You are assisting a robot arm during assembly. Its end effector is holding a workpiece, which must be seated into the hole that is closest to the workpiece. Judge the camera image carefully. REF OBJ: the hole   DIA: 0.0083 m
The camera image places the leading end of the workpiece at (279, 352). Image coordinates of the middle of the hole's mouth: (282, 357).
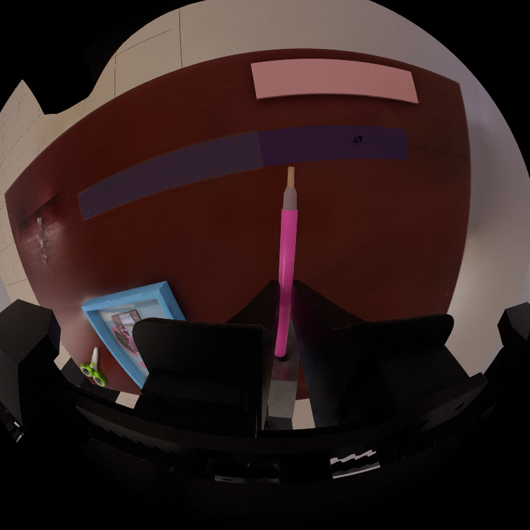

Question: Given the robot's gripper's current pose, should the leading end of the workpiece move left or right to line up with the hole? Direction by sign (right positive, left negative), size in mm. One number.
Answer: 1.9
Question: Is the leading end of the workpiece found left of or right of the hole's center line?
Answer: Left
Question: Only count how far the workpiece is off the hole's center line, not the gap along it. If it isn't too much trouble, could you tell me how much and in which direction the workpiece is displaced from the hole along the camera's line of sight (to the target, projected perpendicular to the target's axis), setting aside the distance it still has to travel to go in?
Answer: 2.0 mm away from the camera
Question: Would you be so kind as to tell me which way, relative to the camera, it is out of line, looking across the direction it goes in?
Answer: Away from the camera
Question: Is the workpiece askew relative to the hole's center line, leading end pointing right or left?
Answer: Left
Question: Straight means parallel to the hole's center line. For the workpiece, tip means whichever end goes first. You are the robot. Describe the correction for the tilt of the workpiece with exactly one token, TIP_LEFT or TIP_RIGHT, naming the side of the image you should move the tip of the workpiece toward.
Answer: TIP_RIGHT
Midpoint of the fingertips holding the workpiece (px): (283, 289)
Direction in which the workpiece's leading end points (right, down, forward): [-0.02, 0.91, 0.41]
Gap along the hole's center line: 2.1 mm
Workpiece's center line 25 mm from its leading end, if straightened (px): (280, 323)
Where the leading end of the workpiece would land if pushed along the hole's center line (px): (279, 355)
